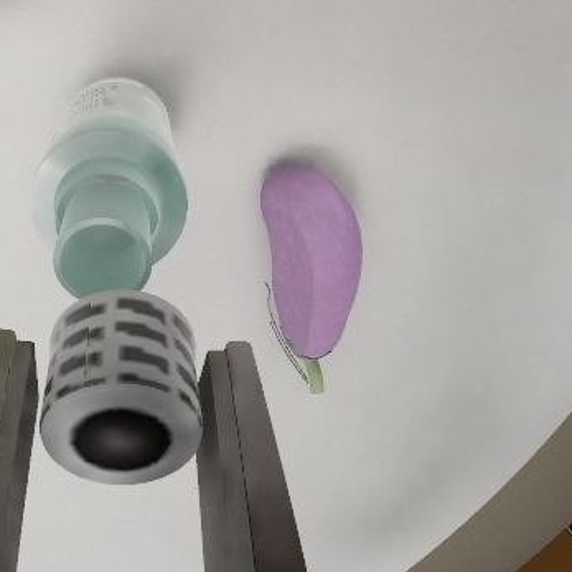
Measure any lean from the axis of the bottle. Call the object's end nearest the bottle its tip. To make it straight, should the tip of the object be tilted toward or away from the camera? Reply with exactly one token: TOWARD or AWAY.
AWAY

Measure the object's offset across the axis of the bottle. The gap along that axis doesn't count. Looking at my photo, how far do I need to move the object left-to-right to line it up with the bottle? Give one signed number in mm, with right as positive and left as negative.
-4.8 mm

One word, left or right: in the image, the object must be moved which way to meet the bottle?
left

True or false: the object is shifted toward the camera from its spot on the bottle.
False

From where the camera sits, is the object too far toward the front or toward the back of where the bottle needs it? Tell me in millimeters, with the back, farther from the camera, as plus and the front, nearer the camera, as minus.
+11.0 mm

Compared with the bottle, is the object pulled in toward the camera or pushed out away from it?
Pushed out
